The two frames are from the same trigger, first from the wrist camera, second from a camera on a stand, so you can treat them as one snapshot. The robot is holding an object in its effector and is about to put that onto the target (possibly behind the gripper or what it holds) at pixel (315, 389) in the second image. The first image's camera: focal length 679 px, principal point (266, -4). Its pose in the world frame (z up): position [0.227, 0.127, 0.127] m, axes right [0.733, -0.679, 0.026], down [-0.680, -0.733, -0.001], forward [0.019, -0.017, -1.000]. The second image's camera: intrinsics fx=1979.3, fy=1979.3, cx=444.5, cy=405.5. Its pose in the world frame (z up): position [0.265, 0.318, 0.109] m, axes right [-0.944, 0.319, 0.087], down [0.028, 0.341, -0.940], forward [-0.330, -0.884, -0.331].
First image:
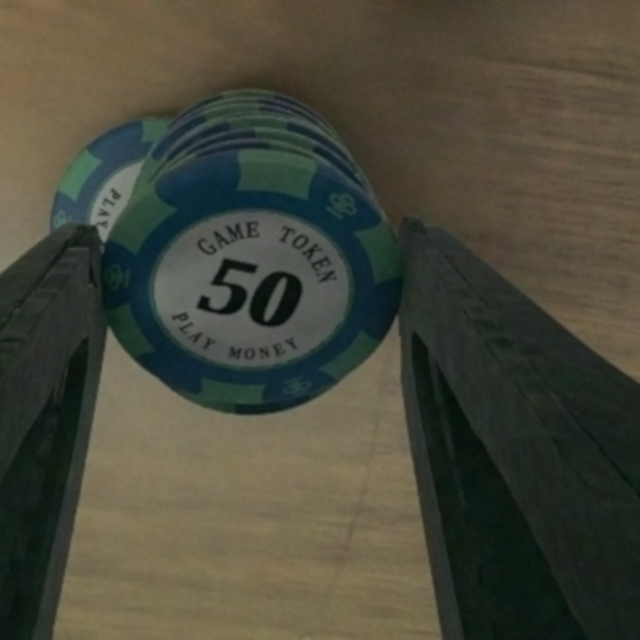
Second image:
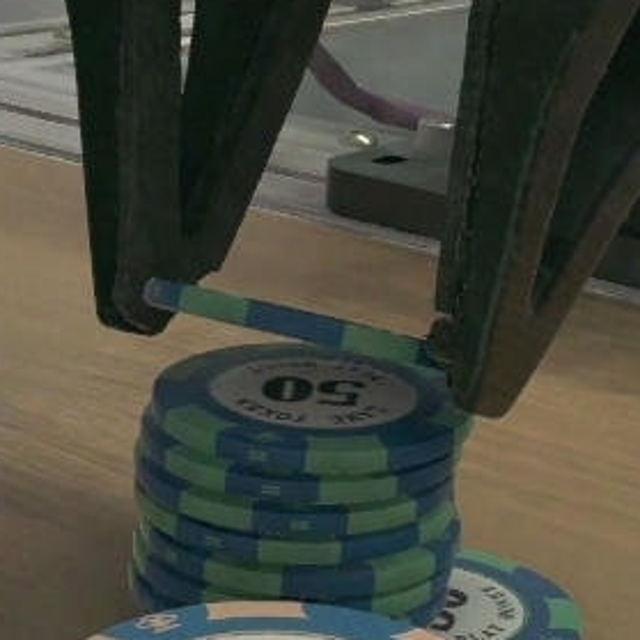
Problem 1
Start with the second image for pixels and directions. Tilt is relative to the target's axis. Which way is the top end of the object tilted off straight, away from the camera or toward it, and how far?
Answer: Away from the camera, 17.9 degrees
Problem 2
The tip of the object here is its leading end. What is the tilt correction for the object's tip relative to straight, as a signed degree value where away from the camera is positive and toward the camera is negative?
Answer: +17.9°
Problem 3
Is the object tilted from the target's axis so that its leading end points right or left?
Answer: left
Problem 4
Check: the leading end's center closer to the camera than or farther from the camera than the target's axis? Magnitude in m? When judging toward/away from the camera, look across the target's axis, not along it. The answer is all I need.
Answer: 0.0034 m closer
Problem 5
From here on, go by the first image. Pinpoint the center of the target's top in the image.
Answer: (252, 280)
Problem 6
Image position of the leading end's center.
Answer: (251, 275)
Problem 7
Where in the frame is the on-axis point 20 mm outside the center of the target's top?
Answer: (253, 353)
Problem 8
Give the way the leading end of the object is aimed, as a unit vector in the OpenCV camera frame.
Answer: [-0.02, -0.34, 0.94]
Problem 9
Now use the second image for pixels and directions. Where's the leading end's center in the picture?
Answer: (305, 341)
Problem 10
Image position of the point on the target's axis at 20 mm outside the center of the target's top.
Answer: (326, 231)
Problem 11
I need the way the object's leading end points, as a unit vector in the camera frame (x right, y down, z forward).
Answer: [-0.23, 0.97, 0.01]
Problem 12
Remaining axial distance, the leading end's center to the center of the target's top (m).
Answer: 0.0072 m
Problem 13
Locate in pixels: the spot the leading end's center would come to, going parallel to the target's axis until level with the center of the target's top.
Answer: (301, 397)
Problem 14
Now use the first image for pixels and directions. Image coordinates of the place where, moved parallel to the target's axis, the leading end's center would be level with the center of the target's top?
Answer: (251, 254)
